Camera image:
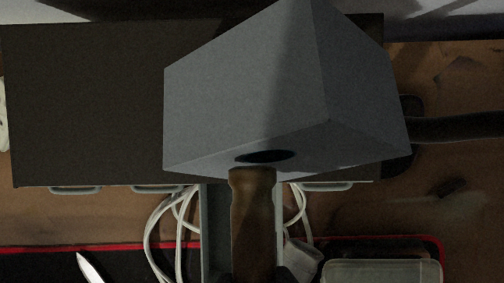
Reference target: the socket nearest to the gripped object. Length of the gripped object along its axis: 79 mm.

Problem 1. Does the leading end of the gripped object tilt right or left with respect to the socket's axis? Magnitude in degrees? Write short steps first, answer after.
Leading end at (251, 165)
30 mm back along its center line: (257, 270)
If it were straight, that would be at (259, 273)
The difference has a component of 2.4 px left
At about 3.56 px/mm, that's 2.4 / 3.56 = 0.7 mm
Its tail end leans asin(0.7 / 30) = 1° that way, so its leading end points right
So: right, 1°
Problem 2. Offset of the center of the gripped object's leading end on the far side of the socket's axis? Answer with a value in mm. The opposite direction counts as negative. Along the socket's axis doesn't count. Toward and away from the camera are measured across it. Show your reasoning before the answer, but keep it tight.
Leading end at (251, 165), socket at (268, 156)
Gap along the axis ≈ 2.9 mm
Pushed straight in, it lands at (251, 156)
Its miss has a component of 1.8 px closer to the camera
Scale that way ≈ 0.78 px/mm
Offset = 1.8 / 0.78 = 2.3 mm
So: -2.3
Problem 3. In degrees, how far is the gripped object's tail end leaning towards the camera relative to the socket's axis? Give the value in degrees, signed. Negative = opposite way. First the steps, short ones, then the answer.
If it were straight, the gripped object would be seen about 78° from end-on
It's seen about 88° from end-on
Its tail end leans 88 - 78 = 10° farther from the camera, so its leading end points closer to the camera
So: -10
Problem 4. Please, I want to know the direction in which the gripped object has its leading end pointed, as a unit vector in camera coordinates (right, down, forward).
[-0.05, -0.98, 0.17]
